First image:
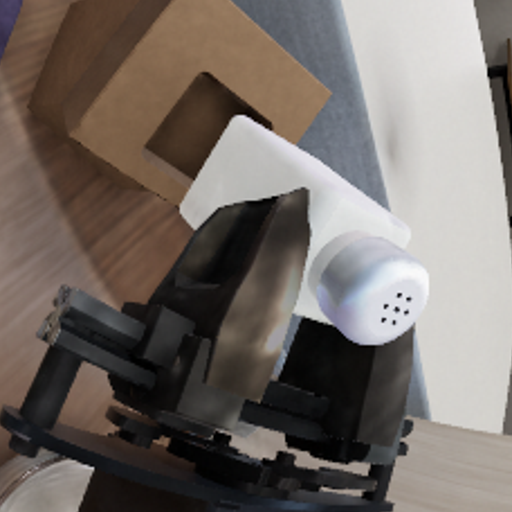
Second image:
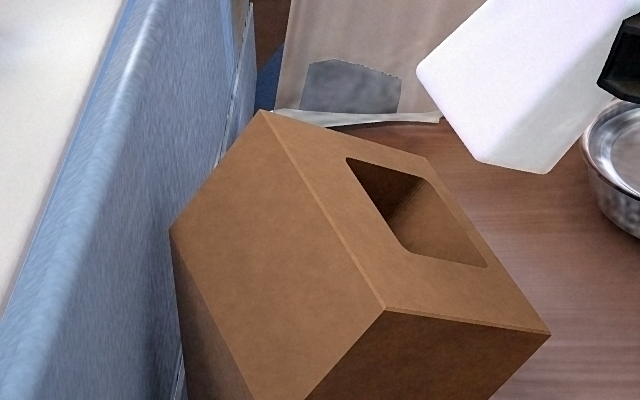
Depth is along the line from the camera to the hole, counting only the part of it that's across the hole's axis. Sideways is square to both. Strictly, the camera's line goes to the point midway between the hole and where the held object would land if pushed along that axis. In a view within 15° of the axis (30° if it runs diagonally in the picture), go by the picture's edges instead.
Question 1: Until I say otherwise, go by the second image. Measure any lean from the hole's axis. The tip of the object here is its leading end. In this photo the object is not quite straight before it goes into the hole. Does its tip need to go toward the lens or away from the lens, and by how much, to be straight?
Toward the lens, 2°
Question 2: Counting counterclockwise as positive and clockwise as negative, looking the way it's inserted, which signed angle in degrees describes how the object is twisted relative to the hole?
6°
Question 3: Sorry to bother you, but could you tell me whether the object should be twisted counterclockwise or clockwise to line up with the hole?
Clockwise
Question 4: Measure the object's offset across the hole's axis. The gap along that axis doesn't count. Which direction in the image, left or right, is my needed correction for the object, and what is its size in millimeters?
Right, 3 mm
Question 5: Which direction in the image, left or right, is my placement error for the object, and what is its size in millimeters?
Left, 3 mm
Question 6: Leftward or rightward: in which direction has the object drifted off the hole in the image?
Leftward
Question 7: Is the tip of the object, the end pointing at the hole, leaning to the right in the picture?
No
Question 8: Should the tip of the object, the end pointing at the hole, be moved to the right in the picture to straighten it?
Yes
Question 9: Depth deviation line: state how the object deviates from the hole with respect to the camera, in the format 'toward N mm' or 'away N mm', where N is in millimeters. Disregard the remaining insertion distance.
away 6 mm
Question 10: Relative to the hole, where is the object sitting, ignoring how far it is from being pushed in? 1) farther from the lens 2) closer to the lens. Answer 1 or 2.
1
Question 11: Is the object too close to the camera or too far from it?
Too far
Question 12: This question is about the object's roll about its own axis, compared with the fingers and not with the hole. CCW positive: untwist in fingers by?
-7°
